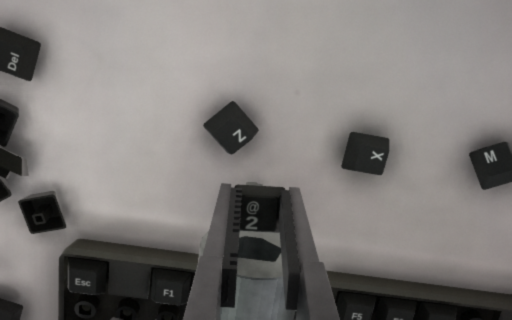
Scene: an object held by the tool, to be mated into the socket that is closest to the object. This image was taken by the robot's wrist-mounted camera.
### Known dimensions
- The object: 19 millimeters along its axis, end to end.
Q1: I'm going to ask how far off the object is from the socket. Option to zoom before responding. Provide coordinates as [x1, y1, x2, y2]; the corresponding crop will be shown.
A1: [160, 140, 300, 280]
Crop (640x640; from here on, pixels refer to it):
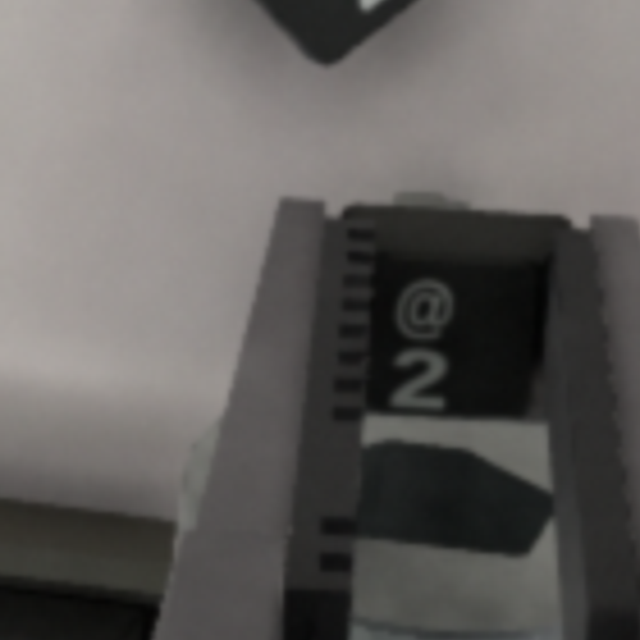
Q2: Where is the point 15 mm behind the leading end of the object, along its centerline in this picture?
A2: (455, 257)
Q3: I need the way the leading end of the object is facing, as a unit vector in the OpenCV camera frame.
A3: [-0.06, 0.93, 0.37]
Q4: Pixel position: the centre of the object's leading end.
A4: (443, 426)
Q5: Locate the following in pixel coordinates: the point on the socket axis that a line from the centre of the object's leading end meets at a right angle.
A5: (440, 406)
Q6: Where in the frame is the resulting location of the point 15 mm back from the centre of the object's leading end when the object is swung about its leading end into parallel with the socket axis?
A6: (470, 259)
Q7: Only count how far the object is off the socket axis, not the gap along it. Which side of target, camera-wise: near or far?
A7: Near.
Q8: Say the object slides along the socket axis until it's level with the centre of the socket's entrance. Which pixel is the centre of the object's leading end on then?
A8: (429, 514)
